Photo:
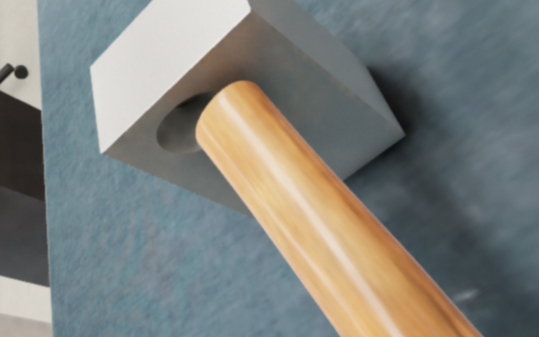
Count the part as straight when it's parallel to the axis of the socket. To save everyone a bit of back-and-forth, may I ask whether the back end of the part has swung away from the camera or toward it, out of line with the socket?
Toward
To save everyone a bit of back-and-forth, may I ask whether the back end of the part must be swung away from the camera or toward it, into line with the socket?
Away
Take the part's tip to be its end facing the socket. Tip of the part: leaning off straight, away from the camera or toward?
Away
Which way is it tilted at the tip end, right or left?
left
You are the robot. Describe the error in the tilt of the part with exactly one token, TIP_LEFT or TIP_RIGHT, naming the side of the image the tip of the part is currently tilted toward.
TIP_LEFT
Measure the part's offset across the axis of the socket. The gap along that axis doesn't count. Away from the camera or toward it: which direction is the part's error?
Toward the camera.
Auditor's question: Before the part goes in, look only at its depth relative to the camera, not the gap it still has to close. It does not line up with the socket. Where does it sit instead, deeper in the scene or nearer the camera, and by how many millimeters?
Nearer the camera, 12 mm
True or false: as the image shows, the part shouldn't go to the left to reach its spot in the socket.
False
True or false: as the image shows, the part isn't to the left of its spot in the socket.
True
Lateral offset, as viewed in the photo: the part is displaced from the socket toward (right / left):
Right
